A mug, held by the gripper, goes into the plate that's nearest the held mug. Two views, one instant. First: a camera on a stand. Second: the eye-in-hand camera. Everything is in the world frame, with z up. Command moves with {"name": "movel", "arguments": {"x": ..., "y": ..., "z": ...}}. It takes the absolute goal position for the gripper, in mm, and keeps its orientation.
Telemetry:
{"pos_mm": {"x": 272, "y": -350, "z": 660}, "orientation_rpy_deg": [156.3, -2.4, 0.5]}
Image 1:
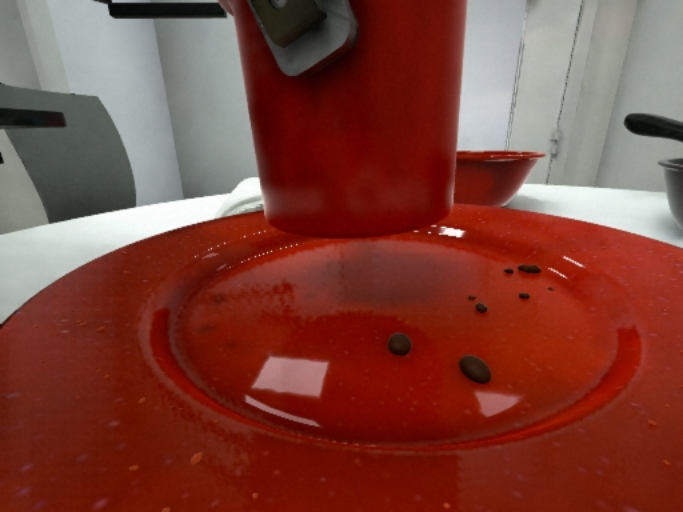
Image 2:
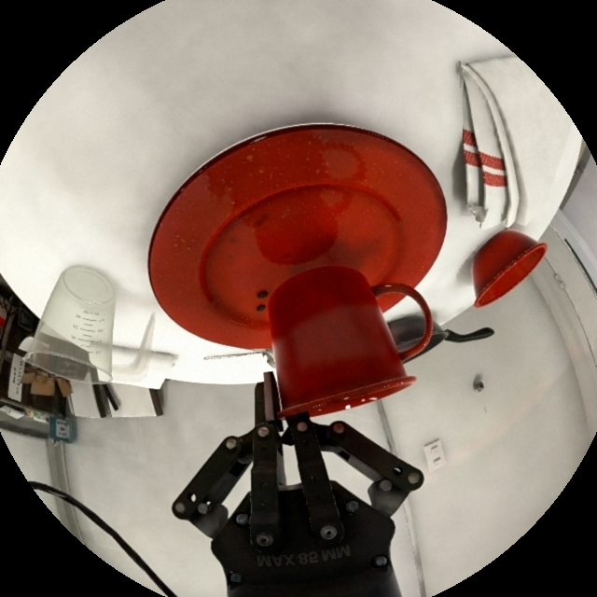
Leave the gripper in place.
{"name": "movel", "arguments": {"x": 272, "y": -350, "z": 660}}
